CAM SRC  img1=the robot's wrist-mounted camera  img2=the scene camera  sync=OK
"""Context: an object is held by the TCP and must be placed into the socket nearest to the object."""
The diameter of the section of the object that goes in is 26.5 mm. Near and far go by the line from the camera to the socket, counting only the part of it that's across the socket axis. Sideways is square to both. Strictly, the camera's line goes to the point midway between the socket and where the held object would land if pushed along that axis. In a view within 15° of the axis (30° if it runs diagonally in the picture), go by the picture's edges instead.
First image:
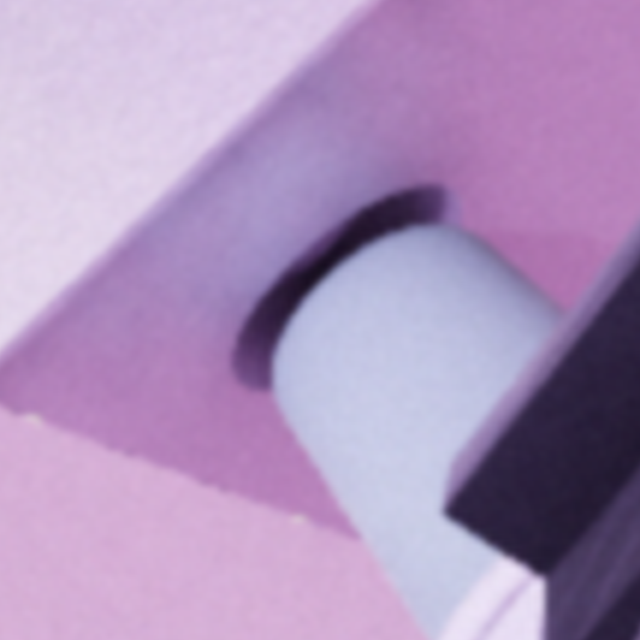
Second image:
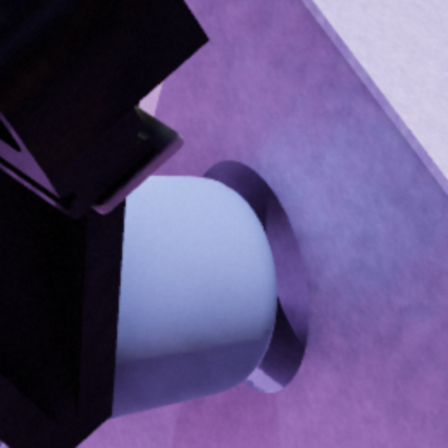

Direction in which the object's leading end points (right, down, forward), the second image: [0.80, -0.09, 0.59]
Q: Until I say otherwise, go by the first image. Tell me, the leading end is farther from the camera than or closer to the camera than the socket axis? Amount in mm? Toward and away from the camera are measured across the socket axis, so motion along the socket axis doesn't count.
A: 0 mm
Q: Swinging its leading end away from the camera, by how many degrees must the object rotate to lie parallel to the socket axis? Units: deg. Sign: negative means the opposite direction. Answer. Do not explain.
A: -9.2
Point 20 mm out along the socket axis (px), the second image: (95, 310)
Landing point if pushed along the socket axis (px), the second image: (248, 277)
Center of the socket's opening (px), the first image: (348, 291)
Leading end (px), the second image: (219, 283)
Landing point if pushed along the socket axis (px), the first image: (350, 289)
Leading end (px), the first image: (374, 317)
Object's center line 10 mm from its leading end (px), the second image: (148, 291)
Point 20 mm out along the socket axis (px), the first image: (479, 443)
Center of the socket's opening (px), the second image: (246, 277)
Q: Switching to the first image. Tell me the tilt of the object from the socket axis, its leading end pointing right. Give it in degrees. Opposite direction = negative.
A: 0.0
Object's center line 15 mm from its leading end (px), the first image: (467, 424)
